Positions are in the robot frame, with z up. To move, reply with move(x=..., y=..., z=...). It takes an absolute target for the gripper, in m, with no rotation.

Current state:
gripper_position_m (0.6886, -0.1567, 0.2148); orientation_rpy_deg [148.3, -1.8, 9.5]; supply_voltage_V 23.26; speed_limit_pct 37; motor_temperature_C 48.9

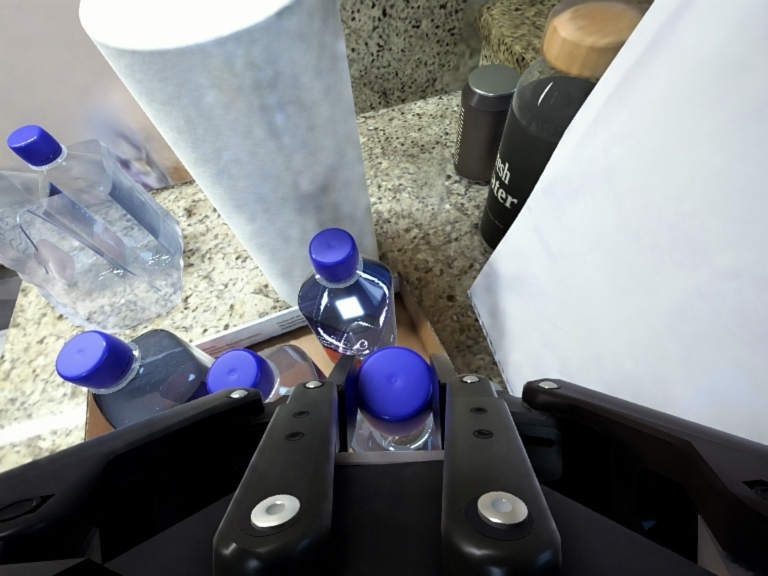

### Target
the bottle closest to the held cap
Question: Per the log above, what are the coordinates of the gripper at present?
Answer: (0.6886, -0.1567, 0.2148)
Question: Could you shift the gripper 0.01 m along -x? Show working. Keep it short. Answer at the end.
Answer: Now at (0.6886, -0.1567, 0.2148)
Move by (-0.0100, 0.0000, 0.0000)
x: 0.6886 - 0.0100 = 0.6786
y: -0.1567 + 0.0000 = -0.1567
z: 0.2148 + 0.0000 = 0.2148
So: move(x=0.6786, y=-0.1567, z=0.2148)
